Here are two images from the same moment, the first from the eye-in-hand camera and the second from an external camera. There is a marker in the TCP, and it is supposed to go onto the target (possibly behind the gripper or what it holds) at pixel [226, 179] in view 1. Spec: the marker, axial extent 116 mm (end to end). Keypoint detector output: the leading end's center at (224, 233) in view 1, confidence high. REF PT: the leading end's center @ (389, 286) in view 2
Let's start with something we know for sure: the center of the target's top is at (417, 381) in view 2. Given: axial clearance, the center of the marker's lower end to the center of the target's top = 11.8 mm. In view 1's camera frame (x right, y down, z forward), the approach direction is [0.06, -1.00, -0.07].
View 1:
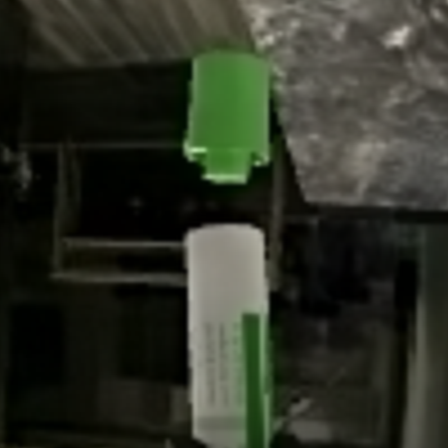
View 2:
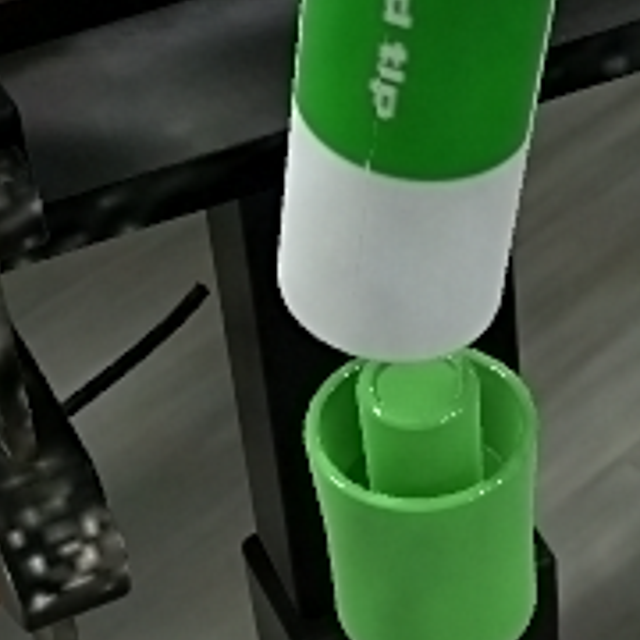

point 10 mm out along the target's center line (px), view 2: (410, 290)
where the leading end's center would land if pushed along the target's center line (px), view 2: (398, 393)
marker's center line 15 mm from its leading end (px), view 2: (409, 140)
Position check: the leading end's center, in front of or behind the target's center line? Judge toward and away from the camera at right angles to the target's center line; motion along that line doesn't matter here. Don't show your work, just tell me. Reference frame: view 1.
behind
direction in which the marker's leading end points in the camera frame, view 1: [-0.03, -1.00, 0.06]
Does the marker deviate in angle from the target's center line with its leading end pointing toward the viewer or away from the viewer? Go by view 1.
away
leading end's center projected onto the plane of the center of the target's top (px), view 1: (227, 180)
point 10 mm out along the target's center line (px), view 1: (223, 224)
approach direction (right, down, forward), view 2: [-0.05, 0.64, 0.77]
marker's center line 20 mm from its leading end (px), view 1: (229, 323)
